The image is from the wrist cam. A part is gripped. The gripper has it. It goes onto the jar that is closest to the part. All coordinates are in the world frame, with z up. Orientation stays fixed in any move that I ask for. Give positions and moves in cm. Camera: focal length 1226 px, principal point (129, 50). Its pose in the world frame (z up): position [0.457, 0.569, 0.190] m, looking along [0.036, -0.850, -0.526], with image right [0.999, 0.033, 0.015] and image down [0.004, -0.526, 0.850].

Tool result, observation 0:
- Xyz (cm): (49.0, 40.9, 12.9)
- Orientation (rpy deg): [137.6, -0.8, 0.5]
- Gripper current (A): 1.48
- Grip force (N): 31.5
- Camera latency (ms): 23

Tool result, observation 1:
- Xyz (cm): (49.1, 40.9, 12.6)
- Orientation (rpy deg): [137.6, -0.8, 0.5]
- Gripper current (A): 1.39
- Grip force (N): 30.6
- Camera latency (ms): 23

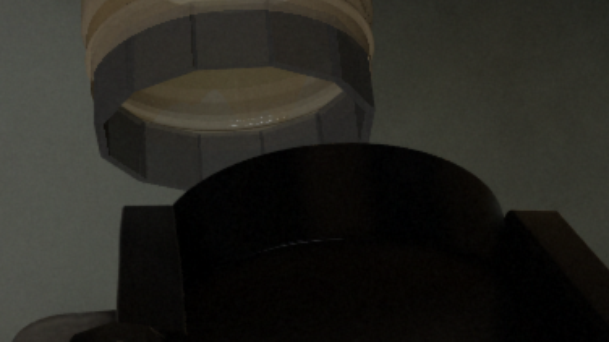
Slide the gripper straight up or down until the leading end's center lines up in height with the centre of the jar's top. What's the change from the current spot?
(0.0, 0.0, -1.9)
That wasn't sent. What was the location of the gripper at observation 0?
(49.0, 40.9, 12.9)
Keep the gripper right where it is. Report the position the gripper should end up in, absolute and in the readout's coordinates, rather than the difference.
(49.1, 40.9, 12.6)
